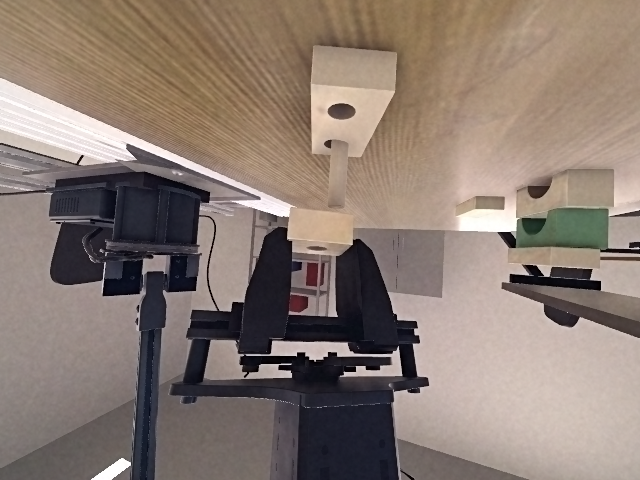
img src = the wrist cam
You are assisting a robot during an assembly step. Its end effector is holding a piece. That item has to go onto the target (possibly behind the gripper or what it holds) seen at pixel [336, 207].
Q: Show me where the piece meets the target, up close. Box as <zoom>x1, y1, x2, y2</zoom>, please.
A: <zoom>260, 140, 370, 250</zoom>
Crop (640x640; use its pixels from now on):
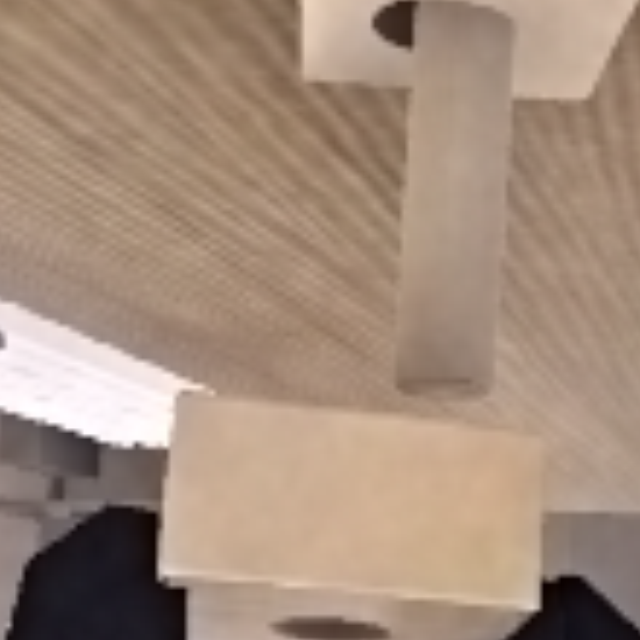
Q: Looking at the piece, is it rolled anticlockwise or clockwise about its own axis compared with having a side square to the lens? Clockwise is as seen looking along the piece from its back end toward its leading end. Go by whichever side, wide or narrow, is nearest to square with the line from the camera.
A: clockwise
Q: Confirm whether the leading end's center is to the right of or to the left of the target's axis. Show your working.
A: Leading end at [340, 466], target at [443, 392]
Gap along the axis ≈ 7.6 mm
Pushed straight on, it lands at [345, 382]
Its miss has a component of 98.1 px to the left
Scale that way ≈ 11.17 px/mm
Offset = 98.1 / 11.17 = 8.8 mm
So: left
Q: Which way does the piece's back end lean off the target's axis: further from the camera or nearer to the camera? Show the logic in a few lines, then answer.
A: If it were straight, the piece would be seen about 83° from end-on
It's seen about 71° from end-on
Its back end leans 83 - 71 = 12° nearer to the camera, so its leading end points further from the camera
So: nearer
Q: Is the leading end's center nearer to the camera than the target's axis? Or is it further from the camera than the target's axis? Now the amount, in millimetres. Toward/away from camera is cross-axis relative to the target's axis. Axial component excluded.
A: Hard to tell from this view: probably between 7.0 mm nearer and 6.0 mm further. A closer look or another angle would help.
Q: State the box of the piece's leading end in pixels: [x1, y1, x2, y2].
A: [167, 385, 551, 529]
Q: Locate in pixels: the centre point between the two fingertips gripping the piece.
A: [328, 592]
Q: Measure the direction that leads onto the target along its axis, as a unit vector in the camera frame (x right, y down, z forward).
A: [0.06, -1.00, 0.04]
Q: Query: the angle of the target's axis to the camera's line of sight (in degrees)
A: 80°
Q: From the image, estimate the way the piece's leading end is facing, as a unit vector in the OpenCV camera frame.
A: [0.06, -0.97, 0.25]
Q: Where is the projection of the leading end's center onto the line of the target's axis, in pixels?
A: [438, 475]
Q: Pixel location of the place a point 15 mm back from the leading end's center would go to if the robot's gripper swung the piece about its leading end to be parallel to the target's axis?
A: [329, 635]
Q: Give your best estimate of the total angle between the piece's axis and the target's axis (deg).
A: 12°
